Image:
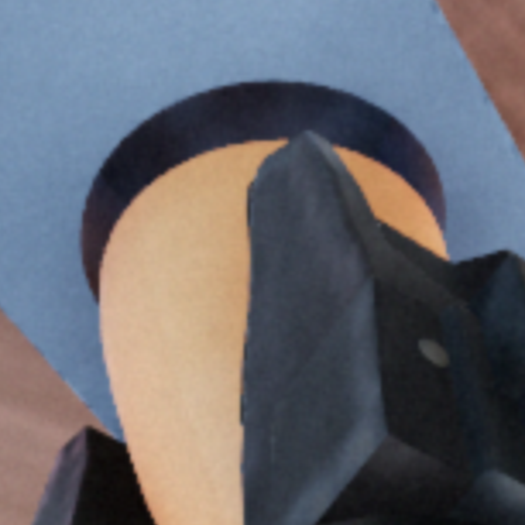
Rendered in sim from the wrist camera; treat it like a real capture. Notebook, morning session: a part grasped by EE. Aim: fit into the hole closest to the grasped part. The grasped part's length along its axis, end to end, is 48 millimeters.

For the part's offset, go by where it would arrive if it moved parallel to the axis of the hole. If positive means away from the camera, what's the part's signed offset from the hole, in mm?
+3.7 mm
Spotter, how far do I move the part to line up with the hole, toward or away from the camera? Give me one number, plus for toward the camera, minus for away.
+3.7 mm
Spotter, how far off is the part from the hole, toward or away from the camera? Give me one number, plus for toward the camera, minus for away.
-3.7 mm
